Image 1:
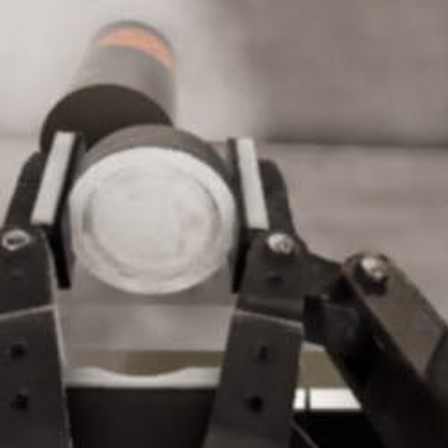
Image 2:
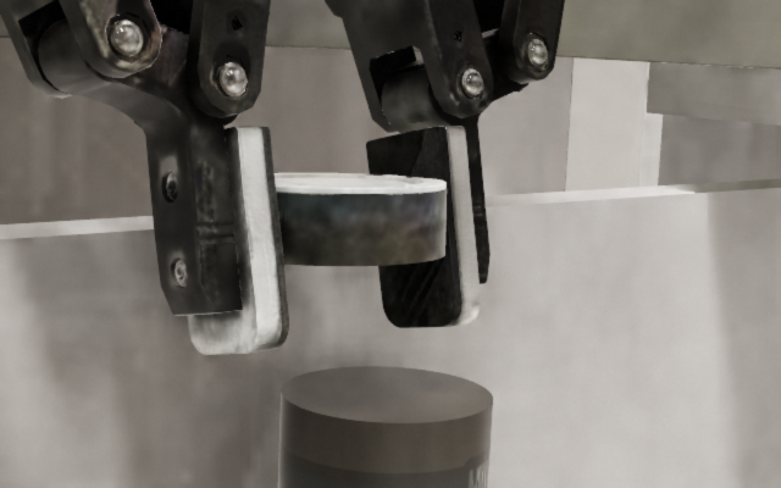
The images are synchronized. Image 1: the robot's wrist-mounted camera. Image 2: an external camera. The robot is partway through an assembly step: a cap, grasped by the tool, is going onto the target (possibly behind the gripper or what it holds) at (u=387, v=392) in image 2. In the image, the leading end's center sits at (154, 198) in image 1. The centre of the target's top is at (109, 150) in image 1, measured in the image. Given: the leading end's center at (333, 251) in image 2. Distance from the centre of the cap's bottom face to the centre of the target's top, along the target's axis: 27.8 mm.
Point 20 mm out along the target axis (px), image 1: (102, 181)
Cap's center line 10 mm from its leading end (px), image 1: (152, 219)
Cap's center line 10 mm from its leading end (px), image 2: (334, 196)
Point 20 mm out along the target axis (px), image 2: (391, 288)
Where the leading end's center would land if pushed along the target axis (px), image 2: (327, 402)
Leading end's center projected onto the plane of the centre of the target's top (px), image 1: (157, 153)

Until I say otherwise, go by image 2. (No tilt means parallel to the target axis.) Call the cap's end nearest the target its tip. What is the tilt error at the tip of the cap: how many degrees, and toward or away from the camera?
3° toward the camera

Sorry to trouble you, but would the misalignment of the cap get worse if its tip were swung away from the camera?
No

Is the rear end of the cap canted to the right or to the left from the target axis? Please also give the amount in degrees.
Left, 1°

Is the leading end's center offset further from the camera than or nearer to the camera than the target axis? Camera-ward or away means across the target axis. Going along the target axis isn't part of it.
Nearer

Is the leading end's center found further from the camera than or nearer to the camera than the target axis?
Nearer

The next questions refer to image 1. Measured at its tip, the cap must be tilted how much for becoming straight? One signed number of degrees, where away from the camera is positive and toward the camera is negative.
+3°
